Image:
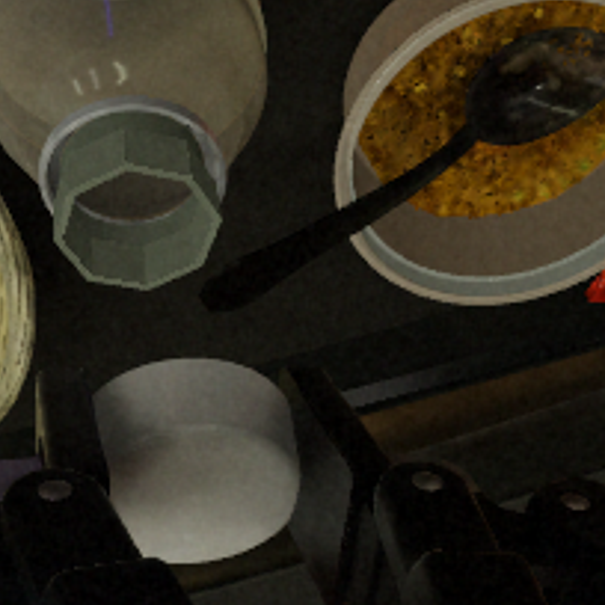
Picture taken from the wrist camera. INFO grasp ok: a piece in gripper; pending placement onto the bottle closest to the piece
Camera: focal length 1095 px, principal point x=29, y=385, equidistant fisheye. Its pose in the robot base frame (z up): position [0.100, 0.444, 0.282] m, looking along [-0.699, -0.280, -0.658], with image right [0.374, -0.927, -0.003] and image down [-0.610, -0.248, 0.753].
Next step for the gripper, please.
Move the piece 0.38 cm left and 1.16 cm towards the camera. Then slide it straight on.
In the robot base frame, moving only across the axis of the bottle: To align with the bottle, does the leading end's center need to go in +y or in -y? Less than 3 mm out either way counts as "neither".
+y
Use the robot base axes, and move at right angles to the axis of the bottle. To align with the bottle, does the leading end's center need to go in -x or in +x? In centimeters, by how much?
+x, 0.79 cm
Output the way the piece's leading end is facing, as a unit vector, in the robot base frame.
[-0.01, -0.02, -1.00]
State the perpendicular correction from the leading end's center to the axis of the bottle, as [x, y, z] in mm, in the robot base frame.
[7.9, 9.3, 0.0]
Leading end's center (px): x=183, y=432
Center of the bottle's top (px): x=138, y=230
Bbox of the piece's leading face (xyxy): [74, 356, 292, 497]
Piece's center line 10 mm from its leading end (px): x=188, y=484
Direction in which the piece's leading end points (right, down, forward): [0.02, -0.74, 0.67]
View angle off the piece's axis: 50°
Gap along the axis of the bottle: 3.50 cm
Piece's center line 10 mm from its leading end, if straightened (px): x=189, y=484
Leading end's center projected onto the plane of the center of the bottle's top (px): x=165, y=277
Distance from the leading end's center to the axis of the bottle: 1.22 cm
